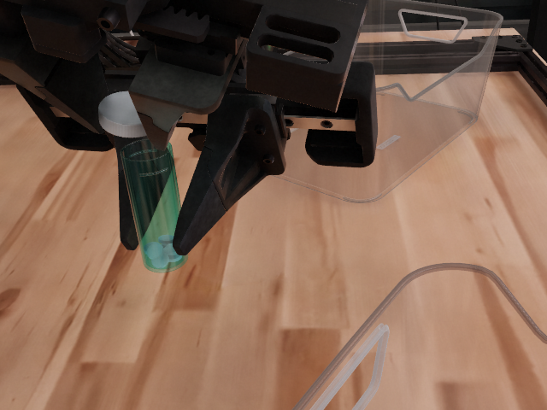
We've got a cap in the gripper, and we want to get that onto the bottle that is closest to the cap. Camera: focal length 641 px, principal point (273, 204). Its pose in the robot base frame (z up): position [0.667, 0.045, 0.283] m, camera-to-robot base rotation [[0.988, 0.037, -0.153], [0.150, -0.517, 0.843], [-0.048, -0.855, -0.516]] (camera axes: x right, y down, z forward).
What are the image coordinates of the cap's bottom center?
(130, 120)

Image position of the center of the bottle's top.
(146, 149)

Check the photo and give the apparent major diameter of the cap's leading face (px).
63 px

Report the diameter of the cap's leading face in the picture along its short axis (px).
35 px

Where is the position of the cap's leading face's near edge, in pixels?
(132, 138)

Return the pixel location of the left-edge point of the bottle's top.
(119, 153)

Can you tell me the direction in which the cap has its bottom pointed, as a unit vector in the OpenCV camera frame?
[-0.13, 0.74, 0.65]

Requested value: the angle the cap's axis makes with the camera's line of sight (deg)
56°

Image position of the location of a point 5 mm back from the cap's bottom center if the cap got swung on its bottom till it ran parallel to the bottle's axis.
(128, 109)

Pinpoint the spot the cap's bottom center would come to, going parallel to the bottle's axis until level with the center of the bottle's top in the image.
(135, 149)

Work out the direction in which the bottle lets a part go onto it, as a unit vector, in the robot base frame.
[0.00, 0.00, -1.00]

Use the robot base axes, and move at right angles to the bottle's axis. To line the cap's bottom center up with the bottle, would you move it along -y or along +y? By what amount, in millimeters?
+y, 0.8 mm

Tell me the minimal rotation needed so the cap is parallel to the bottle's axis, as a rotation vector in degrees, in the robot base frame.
[-8, -12, 0]

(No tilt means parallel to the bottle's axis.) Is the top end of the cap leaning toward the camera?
Yes

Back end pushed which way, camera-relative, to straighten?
Away from the camera.

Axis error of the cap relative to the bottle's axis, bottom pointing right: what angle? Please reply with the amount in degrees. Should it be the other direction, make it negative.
-7

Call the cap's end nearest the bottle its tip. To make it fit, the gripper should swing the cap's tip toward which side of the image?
Right
